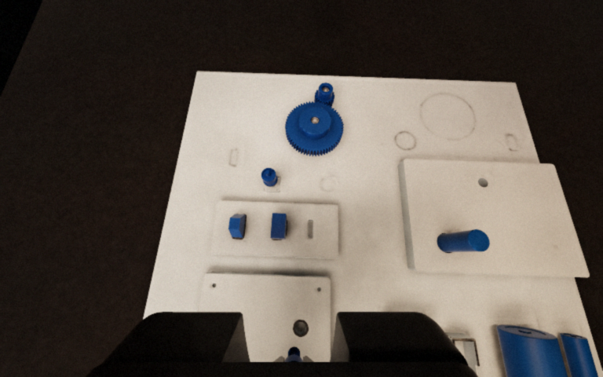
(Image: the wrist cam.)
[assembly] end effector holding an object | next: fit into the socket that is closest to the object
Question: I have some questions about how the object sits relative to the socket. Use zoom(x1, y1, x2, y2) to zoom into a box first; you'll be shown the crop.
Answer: zoom(240, 277, 340, 377)
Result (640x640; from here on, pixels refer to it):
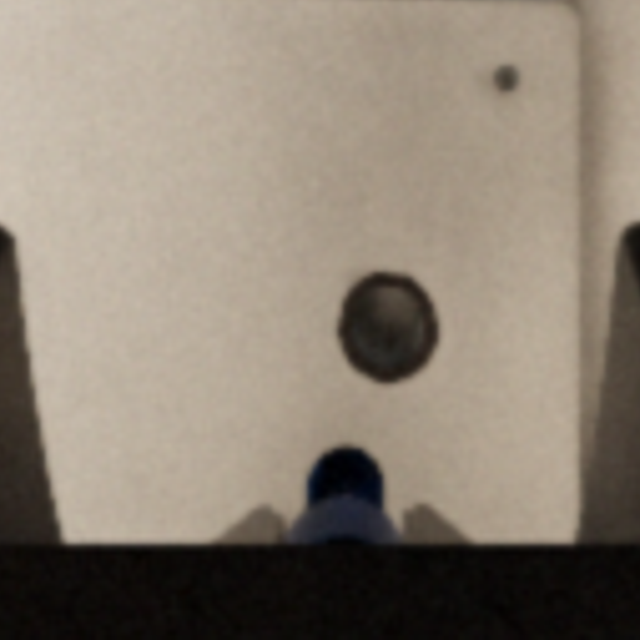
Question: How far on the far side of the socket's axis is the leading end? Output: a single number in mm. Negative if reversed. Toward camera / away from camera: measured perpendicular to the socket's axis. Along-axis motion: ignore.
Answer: 6
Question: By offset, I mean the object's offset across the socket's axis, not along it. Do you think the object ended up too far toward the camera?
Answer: No
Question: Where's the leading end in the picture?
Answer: (345, 488)
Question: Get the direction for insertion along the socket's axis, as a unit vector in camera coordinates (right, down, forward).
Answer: [-0.01, 0.29, 0.96]
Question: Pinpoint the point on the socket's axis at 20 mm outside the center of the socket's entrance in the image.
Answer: (389, 384)
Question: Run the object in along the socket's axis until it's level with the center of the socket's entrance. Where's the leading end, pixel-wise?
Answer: (351, 378)
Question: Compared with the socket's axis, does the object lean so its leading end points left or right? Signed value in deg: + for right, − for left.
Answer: -1
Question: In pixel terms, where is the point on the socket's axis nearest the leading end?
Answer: (389, 425)
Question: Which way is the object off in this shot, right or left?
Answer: It's off to the left.
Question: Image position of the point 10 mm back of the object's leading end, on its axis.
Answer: (343, 535)
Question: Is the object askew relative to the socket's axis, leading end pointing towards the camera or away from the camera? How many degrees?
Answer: 1° towards
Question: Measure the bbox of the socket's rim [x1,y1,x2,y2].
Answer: [352, 286, 423, 367]
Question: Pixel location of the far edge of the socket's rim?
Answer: (387, 368)
